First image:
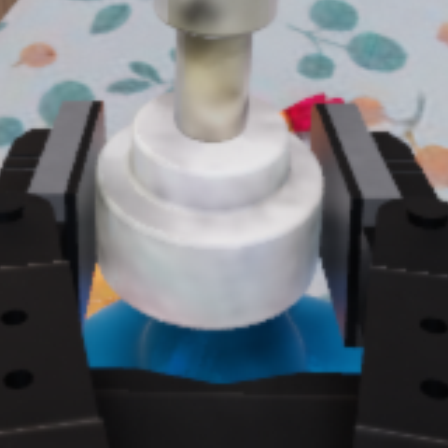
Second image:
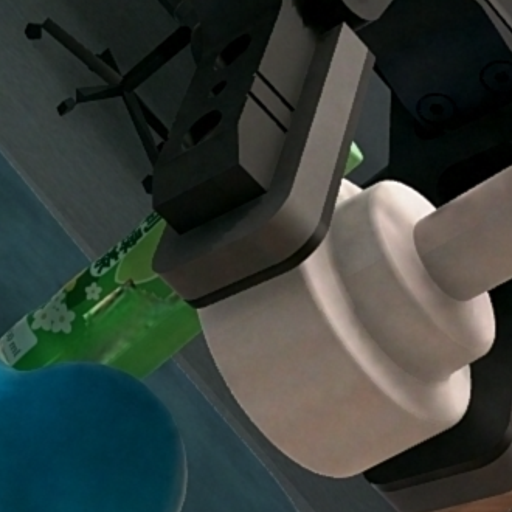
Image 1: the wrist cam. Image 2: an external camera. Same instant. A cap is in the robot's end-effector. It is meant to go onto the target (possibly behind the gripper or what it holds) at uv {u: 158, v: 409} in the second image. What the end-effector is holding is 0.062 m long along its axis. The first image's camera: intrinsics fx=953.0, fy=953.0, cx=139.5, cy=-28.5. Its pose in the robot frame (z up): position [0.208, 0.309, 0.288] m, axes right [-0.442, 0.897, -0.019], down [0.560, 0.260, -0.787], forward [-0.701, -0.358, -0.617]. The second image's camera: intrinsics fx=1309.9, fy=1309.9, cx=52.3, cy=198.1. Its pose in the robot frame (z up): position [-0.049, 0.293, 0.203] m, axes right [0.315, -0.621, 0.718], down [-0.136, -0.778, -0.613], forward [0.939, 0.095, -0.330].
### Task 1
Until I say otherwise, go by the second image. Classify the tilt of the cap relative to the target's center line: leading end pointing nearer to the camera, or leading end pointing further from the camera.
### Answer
further
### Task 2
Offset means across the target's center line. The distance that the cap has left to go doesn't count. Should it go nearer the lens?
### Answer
Yes
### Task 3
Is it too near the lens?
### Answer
No
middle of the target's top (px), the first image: (225, 316)
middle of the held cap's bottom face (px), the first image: (205, 249)
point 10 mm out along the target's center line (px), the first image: (227, 282)
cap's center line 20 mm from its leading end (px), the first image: (209, 147)
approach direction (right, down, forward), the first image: [0.02, 0.79, 0.62]
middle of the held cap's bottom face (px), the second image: (283, 349)
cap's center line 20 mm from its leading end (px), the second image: (409, 278)
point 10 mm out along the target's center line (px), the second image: (214, 367)
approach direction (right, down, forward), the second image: [-0.72, 0.61, 0.33]
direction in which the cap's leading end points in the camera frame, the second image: [-0.68, 0.50, 0.54]
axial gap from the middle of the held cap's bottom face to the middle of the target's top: 18.6 mm
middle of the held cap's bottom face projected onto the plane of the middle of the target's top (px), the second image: (177, 428)
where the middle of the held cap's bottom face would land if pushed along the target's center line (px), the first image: (202, 314)
